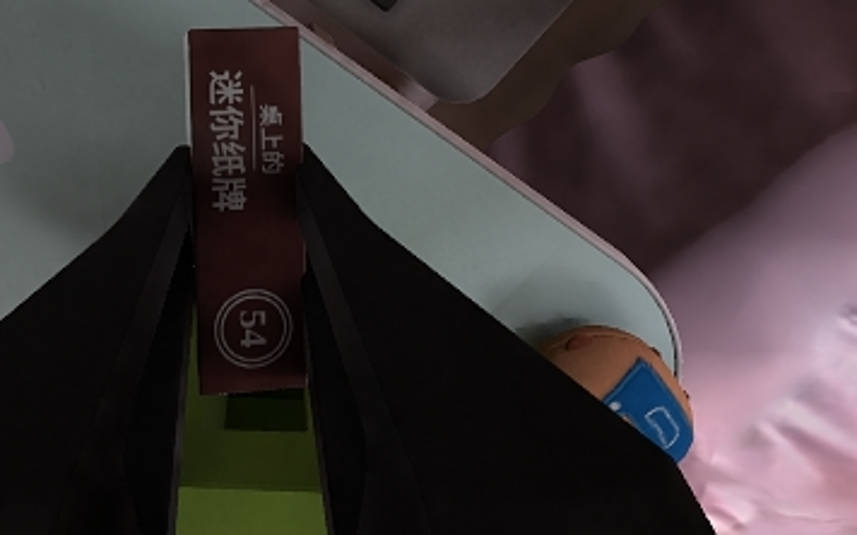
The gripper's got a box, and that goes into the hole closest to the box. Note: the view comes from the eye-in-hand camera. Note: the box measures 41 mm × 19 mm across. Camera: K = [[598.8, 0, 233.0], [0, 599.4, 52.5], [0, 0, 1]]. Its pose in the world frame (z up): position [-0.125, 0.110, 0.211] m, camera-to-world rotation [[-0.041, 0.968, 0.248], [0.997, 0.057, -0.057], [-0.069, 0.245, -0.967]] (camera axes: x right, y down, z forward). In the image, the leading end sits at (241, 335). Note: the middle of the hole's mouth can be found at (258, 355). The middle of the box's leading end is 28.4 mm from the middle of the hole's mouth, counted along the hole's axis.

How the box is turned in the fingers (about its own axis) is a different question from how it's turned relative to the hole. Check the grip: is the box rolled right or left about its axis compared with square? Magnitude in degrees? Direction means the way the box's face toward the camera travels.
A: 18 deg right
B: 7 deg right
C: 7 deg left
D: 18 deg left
B
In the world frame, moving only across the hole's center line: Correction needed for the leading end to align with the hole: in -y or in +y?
+y
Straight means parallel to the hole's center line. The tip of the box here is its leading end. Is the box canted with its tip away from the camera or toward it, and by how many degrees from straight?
Tip toward the camera, 14°
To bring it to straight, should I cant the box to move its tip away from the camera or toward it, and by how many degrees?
Tip away from the camera, 14°
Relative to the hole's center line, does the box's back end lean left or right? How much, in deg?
right, 1 deg
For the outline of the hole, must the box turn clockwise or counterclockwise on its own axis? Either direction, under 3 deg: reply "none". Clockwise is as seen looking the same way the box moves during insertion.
clockwise
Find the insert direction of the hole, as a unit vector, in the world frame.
[1.00, 0.09, 0.00]
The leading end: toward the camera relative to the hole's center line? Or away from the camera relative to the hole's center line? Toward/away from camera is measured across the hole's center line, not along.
toward
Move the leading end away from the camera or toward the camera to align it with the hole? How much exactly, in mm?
away, 27.2 mm
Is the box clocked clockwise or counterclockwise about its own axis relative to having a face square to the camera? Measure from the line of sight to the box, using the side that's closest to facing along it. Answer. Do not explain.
counterclockwise
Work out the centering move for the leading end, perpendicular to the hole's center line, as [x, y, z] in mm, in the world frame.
[-0.1, 1.6, -27.4]
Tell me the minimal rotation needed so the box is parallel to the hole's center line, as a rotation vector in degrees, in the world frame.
[-1, 14, 0]
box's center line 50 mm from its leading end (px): (234, 88)
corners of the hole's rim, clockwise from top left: (221, 298), (301, 299), (308, 432), (201, 429)
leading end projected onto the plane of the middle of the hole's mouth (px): (247, 449)
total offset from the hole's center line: 27.4 mm
